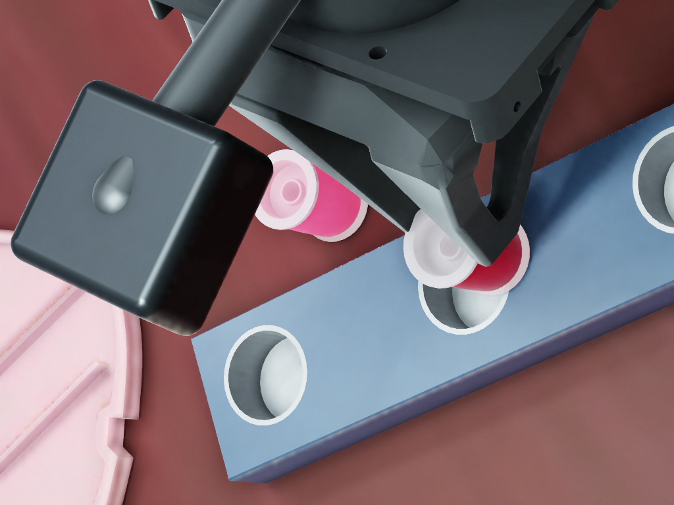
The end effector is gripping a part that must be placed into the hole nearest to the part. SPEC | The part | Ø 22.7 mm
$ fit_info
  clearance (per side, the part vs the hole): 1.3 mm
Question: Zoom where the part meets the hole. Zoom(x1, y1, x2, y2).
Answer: zoom(380, 130, 650, 400)
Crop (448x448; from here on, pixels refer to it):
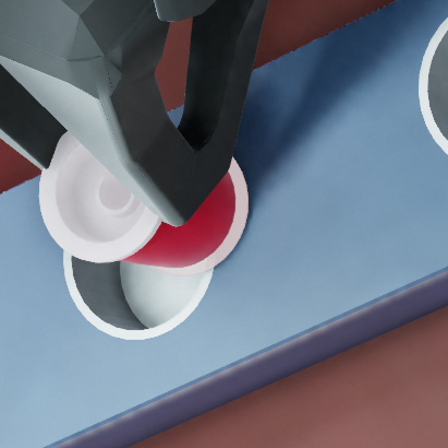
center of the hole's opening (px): (138, 252)
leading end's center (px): (187, 205)
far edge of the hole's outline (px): (73, 235)
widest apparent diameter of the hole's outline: 157 px
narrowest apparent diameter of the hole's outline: 134 px
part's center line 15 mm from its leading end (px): (141, 197)
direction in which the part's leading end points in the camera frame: [0.54, 0.09, 0.84]
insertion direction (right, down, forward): [0.54, 0.13, 0.83]
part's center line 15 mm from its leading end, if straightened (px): (141, 194)
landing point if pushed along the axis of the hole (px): (191, 207)
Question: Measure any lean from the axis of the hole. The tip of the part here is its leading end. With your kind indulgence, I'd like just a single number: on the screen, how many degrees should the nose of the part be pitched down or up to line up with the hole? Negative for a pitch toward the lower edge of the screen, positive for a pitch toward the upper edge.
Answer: -2°
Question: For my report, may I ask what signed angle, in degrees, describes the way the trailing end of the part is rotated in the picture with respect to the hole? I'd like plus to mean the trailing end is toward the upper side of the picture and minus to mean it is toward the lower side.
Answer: -2°
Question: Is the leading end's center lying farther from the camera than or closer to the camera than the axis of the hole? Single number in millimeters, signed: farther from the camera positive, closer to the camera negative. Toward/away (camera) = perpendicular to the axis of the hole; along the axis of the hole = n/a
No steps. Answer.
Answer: -7.6
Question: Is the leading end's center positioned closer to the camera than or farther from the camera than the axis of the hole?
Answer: closer
